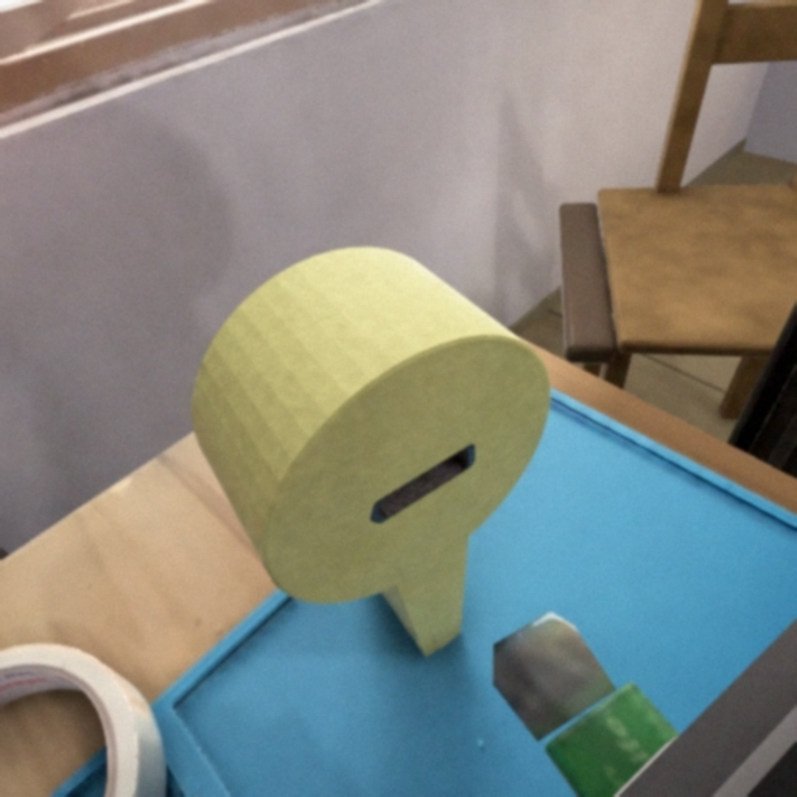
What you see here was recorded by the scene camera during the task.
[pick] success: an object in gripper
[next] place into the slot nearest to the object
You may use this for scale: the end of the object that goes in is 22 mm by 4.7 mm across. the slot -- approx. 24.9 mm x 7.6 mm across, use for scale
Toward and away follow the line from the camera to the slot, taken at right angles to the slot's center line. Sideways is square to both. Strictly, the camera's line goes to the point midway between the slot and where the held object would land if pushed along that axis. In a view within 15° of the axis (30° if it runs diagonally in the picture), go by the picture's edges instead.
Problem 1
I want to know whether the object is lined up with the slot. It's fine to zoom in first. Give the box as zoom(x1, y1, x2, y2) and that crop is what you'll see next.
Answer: zoom(240, 300, 700, 760)
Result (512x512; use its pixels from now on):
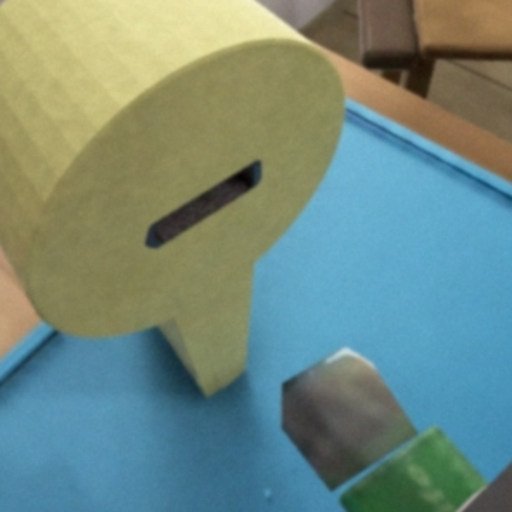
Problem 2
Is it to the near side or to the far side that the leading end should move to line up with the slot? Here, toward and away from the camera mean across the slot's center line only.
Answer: Near side
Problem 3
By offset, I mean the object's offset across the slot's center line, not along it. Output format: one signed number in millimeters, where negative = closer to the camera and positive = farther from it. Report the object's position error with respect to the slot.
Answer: 9.6
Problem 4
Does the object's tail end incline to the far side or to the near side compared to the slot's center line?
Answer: Far side
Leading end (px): (308, 363)
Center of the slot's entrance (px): (205, 205)
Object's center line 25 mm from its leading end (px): (410, 496)
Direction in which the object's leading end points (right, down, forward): [-0.56, -0.66, 0.50]
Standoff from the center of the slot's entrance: 33.1 mm
